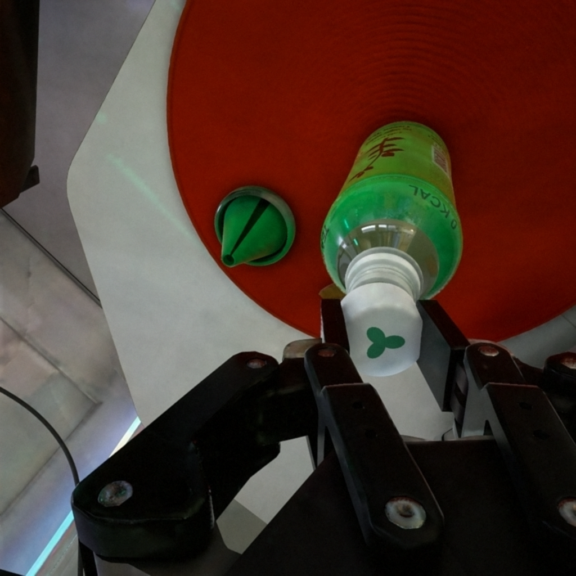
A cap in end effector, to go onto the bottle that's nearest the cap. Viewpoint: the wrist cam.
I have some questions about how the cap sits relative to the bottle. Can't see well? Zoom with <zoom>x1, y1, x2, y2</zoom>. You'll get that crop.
<zoom>320, 250, 440, 370</zoom>
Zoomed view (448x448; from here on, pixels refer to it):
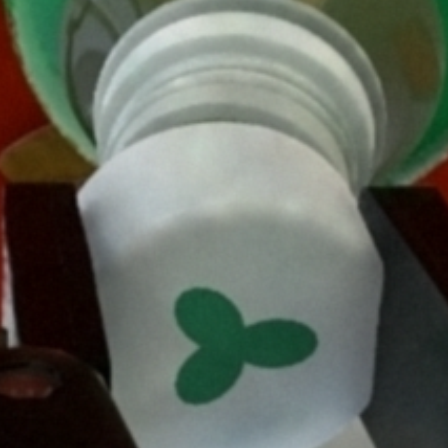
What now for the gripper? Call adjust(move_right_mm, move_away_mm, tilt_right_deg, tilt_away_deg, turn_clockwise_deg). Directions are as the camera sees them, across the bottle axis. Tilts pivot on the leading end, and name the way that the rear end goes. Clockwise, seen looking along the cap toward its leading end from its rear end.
adjust(0.8, 1.5, -13, 4, 0)
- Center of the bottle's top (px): [223, 207]
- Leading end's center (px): [207, 254]
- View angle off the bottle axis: 31.8°
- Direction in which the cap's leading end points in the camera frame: [0.01, -0.45, 0.89]
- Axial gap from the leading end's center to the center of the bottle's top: 12 mm
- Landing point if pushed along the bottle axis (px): [217, 195]
